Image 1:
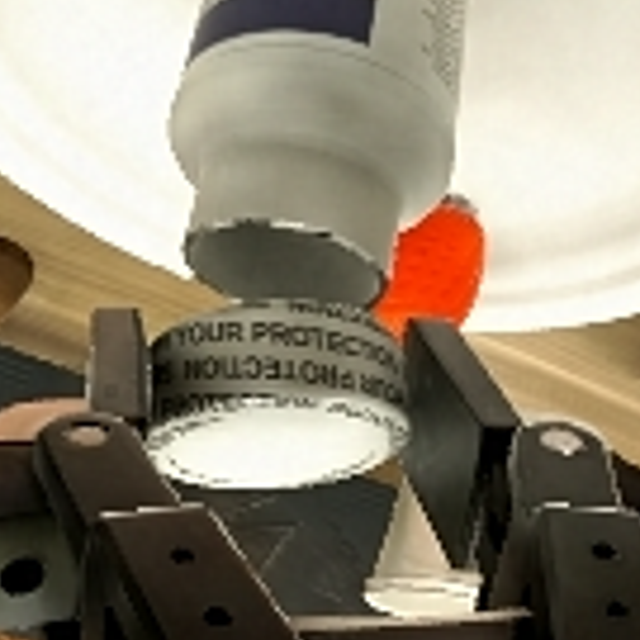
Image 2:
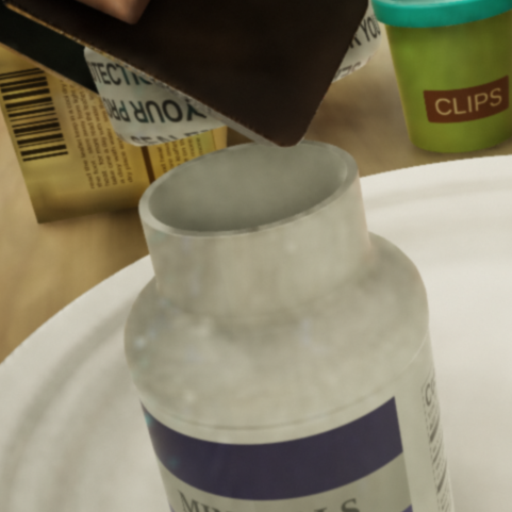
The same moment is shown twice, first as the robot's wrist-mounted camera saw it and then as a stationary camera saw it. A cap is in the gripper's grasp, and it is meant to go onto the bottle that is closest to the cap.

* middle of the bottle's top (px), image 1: (284, 273)
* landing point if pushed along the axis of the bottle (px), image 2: (268, 173)
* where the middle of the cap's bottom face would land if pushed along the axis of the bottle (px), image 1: (284, 284)
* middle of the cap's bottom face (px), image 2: (253, 97)
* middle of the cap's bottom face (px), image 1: (269, 353)
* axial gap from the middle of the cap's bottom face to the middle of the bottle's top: 11.8 mm
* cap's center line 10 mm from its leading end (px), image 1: (273, 416)
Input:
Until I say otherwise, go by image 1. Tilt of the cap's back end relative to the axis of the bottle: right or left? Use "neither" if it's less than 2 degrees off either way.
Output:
right
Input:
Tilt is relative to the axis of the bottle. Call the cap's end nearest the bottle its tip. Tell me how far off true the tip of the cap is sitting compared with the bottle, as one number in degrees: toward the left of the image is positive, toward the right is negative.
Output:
15°
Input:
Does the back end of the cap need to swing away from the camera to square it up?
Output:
Yes
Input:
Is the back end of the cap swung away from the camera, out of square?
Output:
No
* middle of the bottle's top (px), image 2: (247, 183)
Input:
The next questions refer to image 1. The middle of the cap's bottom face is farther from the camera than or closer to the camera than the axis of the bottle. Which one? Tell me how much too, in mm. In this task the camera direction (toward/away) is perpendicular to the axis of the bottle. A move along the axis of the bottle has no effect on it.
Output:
3.9 mm farther
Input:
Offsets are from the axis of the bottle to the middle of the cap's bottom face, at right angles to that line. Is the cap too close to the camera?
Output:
No.
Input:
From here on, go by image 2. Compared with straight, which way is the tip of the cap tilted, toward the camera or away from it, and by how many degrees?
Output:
Toward the camera, 12°
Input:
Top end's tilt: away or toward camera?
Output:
away
